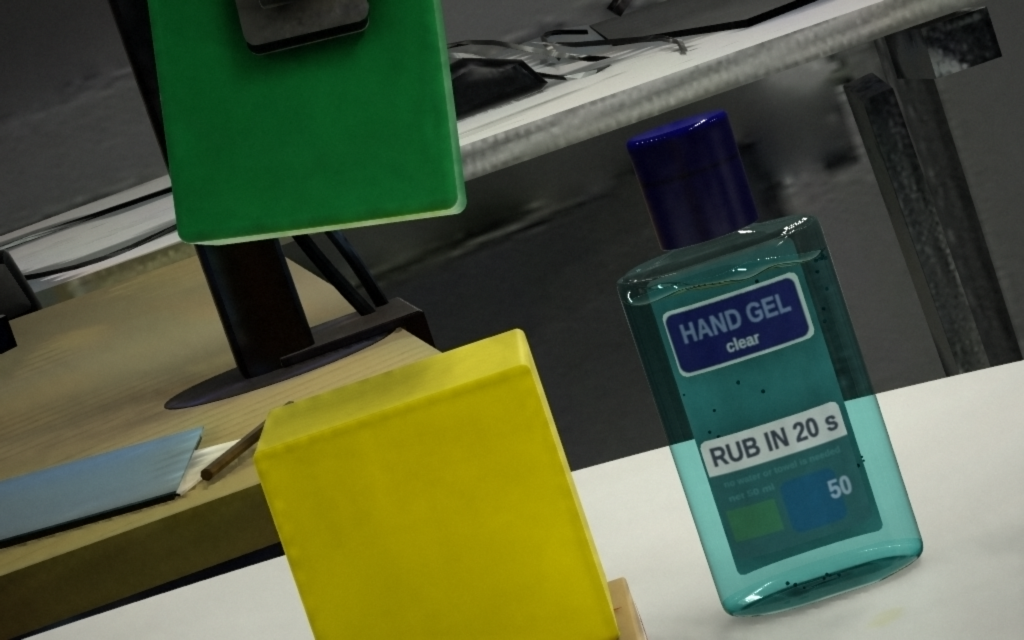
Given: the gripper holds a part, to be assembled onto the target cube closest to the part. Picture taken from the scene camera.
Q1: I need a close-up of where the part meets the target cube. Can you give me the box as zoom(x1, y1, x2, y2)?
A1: zoom(150, 0, 750, 600)
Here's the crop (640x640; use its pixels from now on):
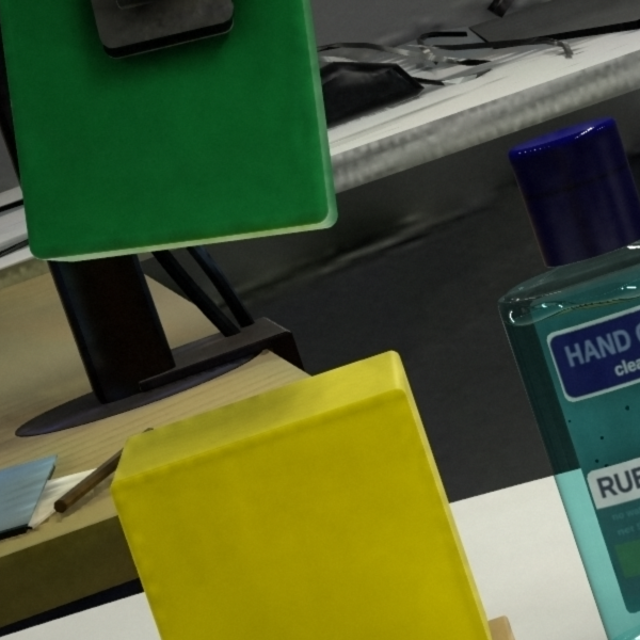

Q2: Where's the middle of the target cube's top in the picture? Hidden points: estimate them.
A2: (257, 413)

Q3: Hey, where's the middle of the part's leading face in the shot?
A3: (190, 244)

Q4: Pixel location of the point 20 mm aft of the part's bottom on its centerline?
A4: (175, 126)

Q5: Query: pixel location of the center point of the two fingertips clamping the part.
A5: (190, 75)

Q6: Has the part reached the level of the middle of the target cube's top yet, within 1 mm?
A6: No

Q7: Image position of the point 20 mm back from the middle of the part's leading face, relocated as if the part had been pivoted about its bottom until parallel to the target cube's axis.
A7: (152, 131)

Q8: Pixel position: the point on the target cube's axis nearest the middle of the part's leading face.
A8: (201, 249)

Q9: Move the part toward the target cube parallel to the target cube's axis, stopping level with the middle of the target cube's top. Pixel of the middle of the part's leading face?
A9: (245, 403)

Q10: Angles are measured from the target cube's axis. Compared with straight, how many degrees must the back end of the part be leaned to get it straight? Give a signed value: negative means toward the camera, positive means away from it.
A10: -6°

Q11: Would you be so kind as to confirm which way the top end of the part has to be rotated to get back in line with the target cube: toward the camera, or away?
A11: Toward

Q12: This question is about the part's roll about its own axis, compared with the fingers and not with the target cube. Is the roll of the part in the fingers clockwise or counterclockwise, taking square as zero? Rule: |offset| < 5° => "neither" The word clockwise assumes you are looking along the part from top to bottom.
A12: neither

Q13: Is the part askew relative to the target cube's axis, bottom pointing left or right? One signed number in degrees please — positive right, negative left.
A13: -11

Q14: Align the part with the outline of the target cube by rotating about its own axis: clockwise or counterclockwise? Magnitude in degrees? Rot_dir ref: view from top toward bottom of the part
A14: 1° counterclockwise

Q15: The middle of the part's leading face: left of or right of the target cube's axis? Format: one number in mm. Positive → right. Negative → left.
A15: -1

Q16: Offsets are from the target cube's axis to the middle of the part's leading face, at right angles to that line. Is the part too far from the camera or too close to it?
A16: Too far from the camera, by 17 mm.

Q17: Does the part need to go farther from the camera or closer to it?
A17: Closer to the camera, by 17 mm.
